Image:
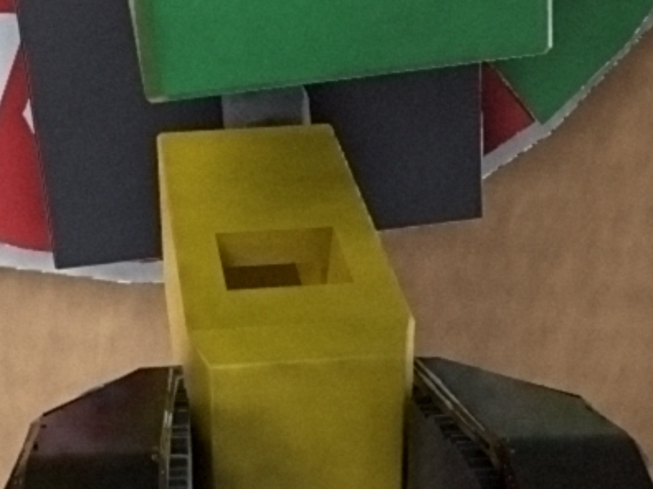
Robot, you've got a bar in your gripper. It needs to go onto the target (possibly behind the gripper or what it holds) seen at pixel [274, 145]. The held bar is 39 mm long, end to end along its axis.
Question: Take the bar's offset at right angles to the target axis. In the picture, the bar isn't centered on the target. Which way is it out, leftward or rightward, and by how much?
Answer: Leftward, 3.8 mm
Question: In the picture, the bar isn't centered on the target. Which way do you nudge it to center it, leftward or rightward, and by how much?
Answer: Rightward, 3.8 mm
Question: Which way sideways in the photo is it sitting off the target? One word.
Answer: left
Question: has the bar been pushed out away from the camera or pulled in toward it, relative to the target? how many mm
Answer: pushed out away from the camera, 3.6 mm
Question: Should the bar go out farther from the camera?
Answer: No
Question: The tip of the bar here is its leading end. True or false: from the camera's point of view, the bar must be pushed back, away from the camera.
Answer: False
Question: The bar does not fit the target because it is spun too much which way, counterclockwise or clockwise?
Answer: clockwise
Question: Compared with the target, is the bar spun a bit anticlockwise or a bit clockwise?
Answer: clockwise
